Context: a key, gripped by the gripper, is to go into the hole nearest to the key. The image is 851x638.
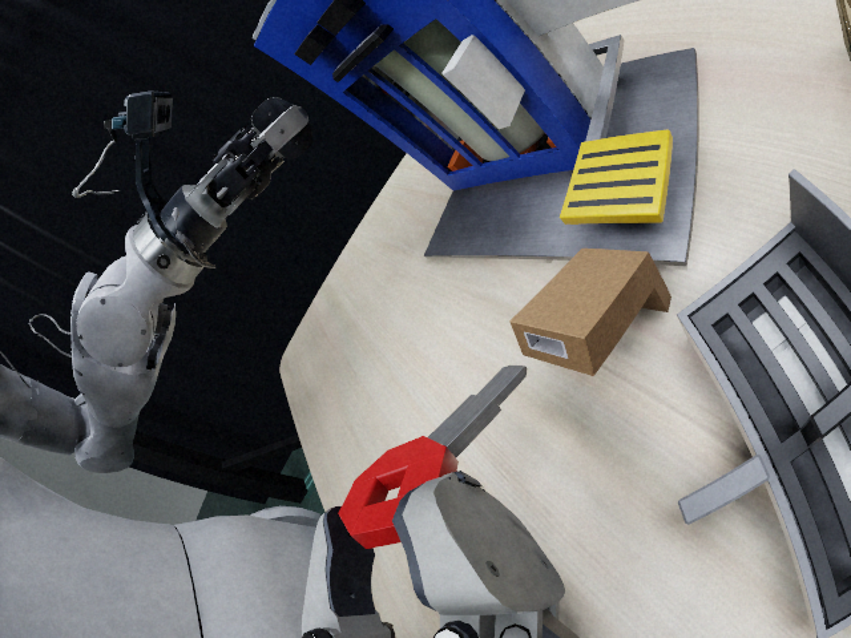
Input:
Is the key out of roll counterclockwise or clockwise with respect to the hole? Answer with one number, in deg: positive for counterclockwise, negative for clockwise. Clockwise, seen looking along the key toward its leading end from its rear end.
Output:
16
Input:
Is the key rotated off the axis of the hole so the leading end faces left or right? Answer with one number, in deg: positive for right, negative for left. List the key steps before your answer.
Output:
Leading end at (518, 366)
50 mm back along its center line: (427, 460)
If it were straight, that would be at (426, 459)
The difference has a component of 1.7 px right
At about 2.89 px/mm, that's 1.7 / 2.89 = 0.6 mm
Its rear end leans asin(0.6 / 50) = 1° that way, so its leading end points left
=> -1
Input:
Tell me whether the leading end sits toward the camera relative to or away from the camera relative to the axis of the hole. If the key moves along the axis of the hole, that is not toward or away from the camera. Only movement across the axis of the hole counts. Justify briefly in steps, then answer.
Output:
Leading end at (518, 366), hole at (545, 345)
Gap along the axis ≈ 6.1 mm
Pushed straight in, it lands at (528, 356)
Its miss has a component of 20.2 px away from the camera
Scale that way ≈ 1.36 px/mm
Offset = 20.2 / 1.36 = 14.9 mm
=> Away
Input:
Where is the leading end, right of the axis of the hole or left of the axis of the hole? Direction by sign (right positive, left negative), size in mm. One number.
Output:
-1.8
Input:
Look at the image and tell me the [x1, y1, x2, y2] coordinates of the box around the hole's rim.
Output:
[525, 333, 565, 357]
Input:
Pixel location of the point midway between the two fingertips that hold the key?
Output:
(392, 485)
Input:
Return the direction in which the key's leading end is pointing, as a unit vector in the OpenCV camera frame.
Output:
[0.71, -0.60, 0.37]
